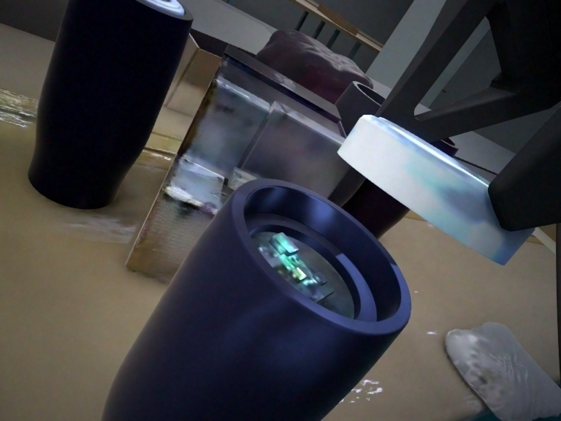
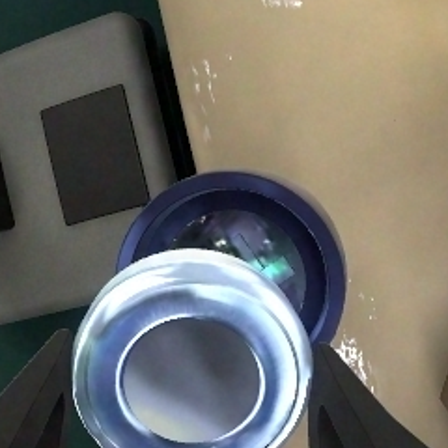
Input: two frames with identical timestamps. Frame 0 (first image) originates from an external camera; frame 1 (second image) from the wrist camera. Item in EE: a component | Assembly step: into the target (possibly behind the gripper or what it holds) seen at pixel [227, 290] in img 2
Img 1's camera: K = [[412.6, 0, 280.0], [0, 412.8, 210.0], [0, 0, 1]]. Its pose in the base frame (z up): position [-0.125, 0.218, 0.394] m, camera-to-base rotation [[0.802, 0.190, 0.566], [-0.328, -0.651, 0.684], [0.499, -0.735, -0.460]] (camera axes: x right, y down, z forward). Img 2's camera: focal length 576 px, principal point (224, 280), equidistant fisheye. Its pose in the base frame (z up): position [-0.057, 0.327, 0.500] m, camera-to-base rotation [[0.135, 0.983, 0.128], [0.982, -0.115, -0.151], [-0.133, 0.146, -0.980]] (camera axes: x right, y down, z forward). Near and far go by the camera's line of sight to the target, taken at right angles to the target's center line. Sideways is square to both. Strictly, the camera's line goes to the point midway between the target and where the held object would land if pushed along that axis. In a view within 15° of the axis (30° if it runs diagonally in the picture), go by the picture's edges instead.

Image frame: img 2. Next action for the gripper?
Swing the component's tail end 11 deg left and 6 deg toward the top of the picture, pivoting on its leading end. Move the component 6 mm right and 14 mm toward the top of the picture. Then guide it straight in.

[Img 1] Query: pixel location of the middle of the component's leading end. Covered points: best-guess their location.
(416, 204)

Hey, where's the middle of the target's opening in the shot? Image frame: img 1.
(325, 245)

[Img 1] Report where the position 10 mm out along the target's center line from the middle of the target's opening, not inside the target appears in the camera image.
(342, 223)

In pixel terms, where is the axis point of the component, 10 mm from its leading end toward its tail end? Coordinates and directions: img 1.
(436, 177)

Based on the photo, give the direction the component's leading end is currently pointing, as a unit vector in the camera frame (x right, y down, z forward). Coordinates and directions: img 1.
[-0.53, 0.81, 0.26]

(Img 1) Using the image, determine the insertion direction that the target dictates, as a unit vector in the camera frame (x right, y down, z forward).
[-0.50, 0.73, 0.46]

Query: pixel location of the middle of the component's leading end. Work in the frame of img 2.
(191, 361)

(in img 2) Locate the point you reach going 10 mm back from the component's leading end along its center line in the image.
(191, 376)

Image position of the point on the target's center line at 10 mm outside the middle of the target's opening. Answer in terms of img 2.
(222, 295)

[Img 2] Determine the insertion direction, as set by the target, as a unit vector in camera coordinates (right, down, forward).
[0.13, -0.15, 0.98]

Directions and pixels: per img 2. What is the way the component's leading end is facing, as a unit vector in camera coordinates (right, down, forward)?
[-0.06, -0.25, 0.97]

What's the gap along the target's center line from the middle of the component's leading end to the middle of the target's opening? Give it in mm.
29 mm

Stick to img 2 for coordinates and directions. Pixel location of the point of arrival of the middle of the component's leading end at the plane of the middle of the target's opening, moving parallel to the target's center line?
(208, 335)

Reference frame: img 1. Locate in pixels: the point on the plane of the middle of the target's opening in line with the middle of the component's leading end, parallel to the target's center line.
(362, 265)

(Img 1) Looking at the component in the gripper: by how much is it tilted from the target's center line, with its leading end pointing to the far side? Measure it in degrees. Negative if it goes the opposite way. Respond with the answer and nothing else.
-12

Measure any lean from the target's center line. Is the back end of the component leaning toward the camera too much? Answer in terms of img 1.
No
